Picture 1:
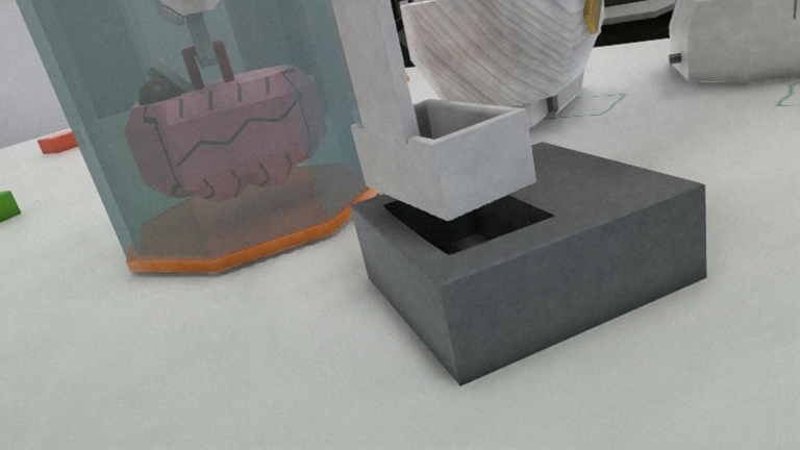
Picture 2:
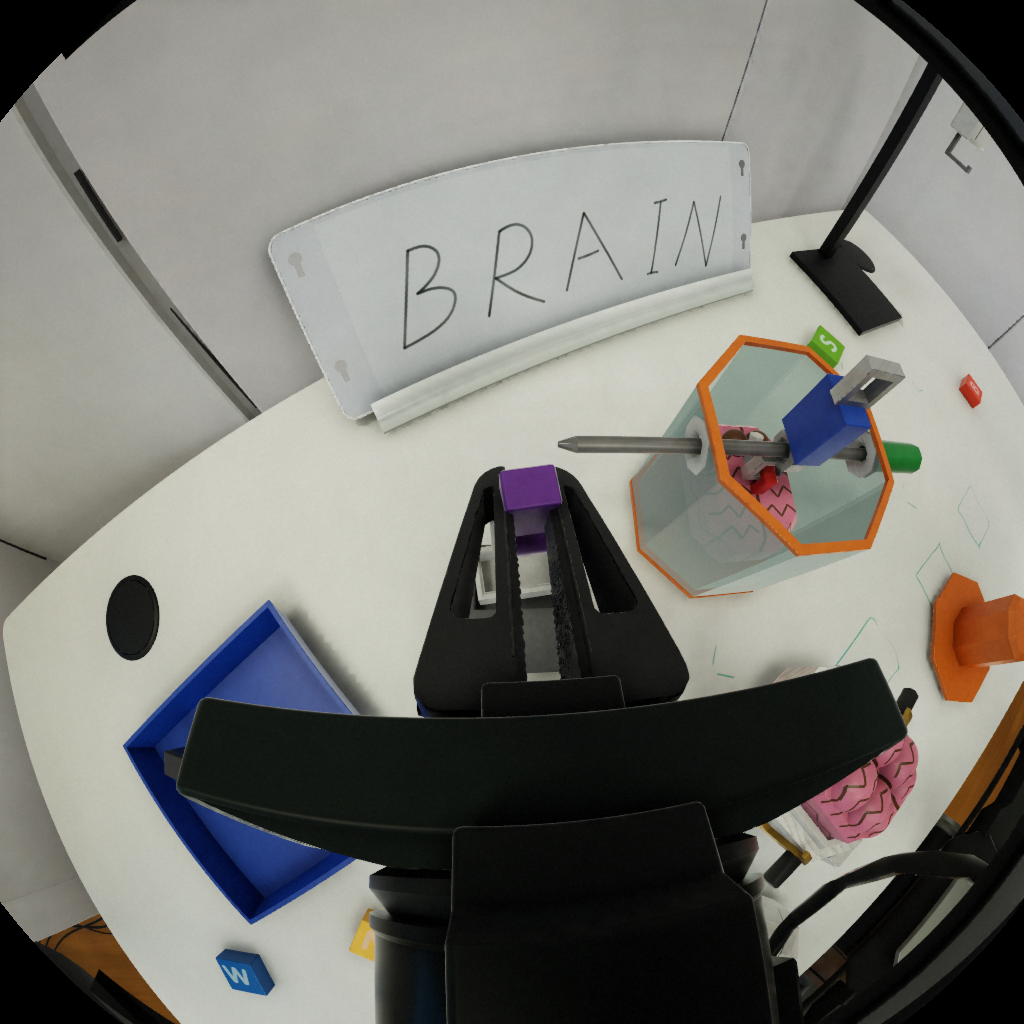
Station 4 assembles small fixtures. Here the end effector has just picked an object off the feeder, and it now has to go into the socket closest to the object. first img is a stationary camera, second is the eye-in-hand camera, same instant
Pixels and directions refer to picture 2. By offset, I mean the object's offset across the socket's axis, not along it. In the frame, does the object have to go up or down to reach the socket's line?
It has to go down in the frame.
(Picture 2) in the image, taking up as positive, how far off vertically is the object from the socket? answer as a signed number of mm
+2 mm
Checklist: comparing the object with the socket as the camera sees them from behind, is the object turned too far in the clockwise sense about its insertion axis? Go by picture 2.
No
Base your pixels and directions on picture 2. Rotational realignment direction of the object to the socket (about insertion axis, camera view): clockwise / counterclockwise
clockwise
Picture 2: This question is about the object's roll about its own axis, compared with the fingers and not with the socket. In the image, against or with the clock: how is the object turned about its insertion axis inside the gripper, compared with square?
against the clock
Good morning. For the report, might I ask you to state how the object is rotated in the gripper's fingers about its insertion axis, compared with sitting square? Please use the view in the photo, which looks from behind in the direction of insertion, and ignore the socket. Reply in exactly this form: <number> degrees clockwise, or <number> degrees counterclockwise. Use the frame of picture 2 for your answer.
7 degrees counterclockwise
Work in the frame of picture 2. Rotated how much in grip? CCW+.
+7°
